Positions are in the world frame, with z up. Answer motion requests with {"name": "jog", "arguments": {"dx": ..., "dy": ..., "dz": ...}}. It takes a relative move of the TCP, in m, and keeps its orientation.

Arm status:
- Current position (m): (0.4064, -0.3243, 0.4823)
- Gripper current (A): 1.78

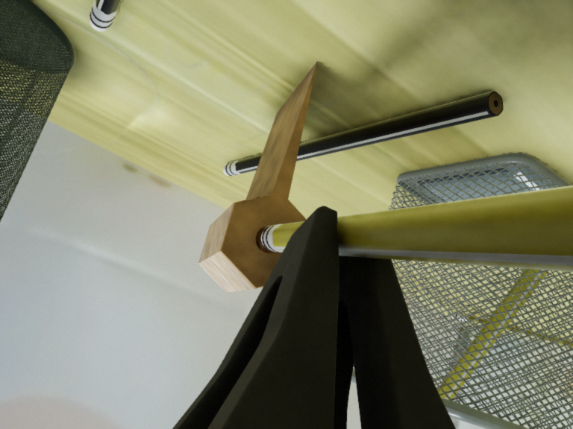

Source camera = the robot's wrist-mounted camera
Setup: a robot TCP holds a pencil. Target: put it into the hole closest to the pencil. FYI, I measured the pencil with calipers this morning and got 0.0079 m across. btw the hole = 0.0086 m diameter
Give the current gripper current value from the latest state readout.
1.78 A
